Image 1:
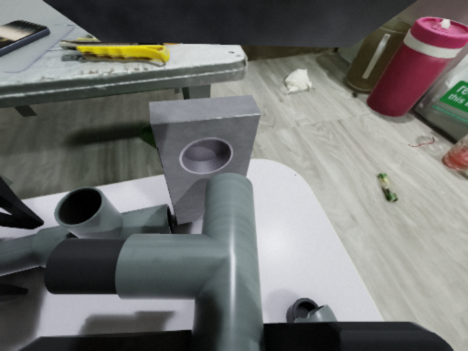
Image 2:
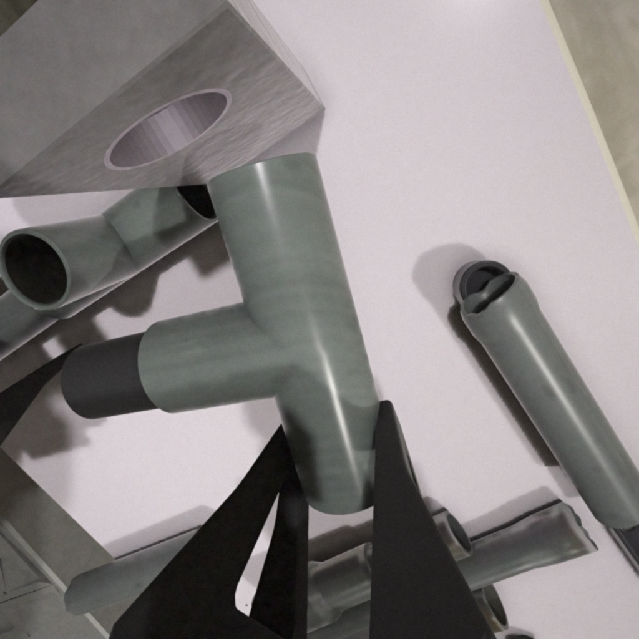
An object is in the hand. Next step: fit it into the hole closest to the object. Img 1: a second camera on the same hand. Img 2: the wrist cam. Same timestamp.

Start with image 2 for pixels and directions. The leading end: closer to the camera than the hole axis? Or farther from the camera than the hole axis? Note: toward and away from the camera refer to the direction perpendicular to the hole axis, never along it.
Farther
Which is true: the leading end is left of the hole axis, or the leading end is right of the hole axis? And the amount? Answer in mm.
15.5 mm right
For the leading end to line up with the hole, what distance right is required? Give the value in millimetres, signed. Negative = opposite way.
-15.5
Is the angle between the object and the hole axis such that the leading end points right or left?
Right
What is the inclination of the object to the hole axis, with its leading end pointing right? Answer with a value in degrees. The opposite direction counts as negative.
15
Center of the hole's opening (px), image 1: (207, 157)
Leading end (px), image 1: (229, 187)
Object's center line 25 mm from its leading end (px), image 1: (229, 220)
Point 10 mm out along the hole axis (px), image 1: (209, 169)
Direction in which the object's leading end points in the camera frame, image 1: [0.00, -0.76, 0.65]
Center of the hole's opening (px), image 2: (170, 132)
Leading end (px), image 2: (261, 169)
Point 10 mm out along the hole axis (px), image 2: (193, 168)
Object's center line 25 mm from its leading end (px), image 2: (286, 256)
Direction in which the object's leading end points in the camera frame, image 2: [-0.26, -0.94, -0.22]
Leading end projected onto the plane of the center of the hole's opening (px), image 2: (227, 111)
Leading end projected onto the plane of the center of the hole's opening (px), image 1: (223, 167)
